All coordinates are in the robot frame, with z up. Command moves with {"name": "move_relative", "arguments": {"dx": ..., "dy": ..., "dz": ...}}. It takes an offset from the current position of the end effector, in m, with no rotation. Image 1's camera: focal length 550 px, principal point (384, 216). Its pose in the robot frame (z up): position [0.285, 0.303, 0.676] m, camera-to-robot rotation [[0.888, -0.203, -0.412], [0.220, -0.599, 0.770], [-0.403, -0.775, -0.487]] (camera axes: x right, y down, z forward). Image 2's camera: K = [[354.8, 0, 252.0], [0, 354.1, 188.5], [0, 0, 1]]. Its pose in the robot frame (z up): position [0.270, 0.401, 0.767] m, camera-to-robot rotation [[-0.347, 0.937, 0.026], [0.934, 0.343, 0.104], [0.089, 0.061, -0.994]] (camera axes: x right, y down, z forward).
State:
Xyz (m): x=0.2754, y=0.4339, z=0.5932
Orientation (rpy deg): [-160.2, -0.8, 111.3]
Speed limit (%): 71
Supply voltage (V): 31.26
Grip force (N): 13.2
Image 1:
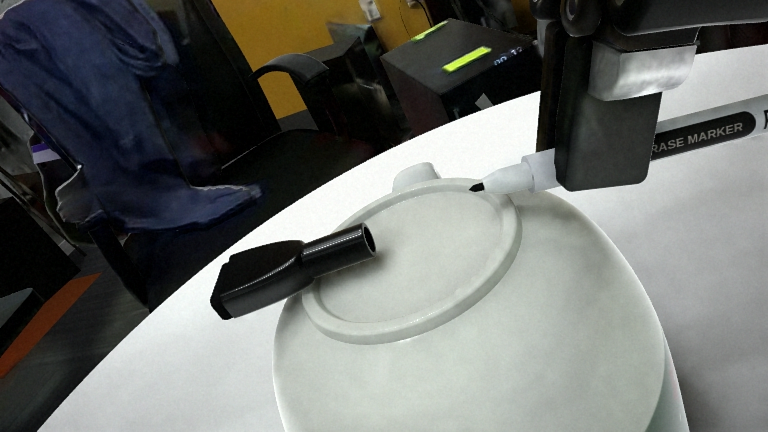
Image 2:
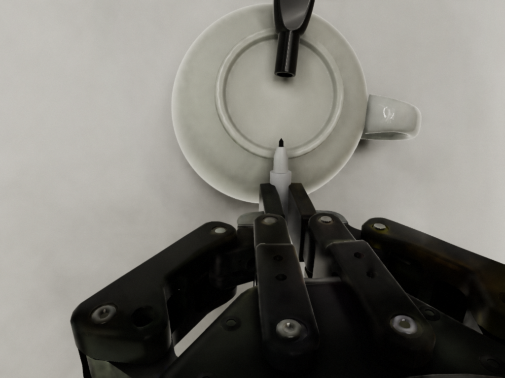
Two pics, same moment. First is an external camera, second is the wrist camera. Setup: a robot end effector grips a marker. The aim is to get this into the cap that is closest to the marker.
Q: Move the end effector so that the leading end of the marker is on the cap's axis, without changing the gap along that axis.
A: {"name": "move_relative", "arguments": {"dx": 0.0003, "dy": -0.0013, "dz": -0.0032}}
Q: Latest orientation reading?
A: [-160.2, -0.8, 111.3]
